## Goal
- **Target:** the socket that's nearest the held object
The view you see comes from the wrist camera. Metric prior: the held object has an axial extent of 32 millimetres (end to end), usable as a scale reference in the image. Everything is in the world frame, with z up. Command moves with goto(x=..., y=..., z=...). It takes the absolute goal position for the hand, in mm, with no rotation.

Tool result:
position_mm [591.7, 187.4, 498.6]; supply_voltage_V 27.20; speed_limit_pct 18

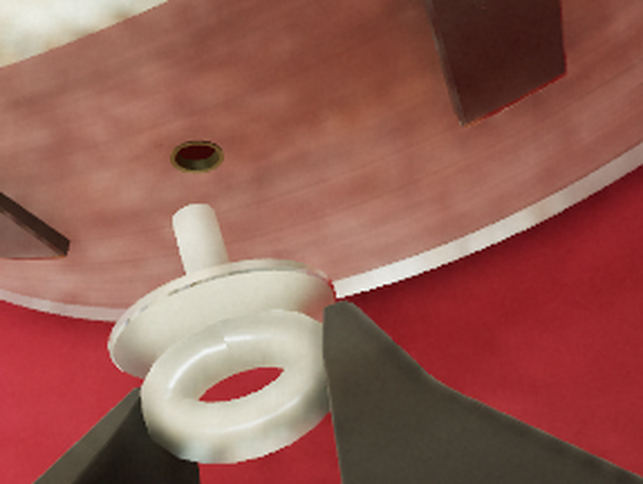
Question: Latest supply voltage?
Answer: 27.20 V
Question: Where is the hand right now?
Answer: [591.7, 187.4, 498.6]
